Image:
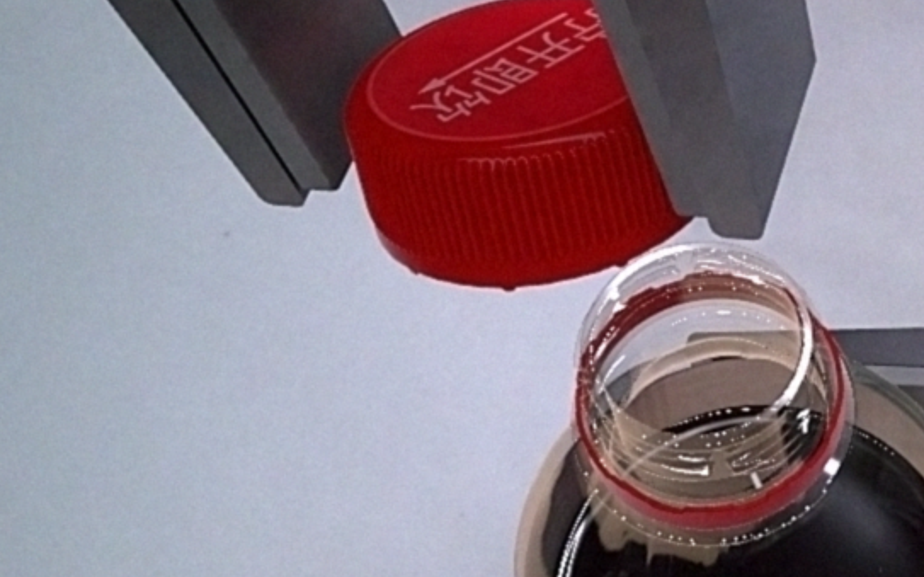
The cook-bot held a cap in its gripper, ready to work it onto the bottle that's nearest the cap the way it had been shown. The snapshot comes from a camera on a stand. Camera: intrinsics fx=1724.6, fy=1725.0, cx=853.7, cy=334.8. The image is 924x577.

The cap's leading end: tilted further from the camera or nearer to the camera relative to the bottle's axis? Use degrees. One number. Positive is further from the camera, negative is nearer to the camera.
-24

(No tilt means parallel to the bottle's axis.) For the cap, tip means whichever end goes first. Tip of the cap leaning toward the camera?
Yes

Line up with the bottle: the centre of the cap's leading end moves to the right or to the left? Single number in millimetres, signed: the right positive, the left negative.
10

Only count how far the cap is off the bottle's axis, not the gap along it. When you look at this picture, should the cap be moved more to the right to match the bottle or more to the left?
right

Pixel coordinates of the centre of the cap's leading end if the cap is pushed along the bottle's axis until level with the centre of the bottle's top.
(613, 380)

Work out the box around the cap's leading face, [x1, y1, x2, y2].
[376, 106, 720, 292]

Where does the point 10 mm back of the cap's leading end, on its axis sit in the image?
(525, 90)

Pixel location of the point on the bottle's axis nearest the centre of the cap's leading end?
(652, 146)

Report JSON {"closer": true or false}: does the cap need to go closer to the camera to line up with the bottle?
{"closer": false}

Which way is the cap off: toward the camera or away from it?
Toward the camera, 2 mm.

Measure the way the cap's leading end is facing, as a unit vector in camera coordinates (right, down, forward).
[0.09, 0.80, 0.60]

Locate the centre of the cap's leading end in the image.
(549, 192)

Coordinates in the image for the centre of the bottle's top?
(697, 340)

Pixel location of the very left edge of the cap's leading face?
(376, 229)
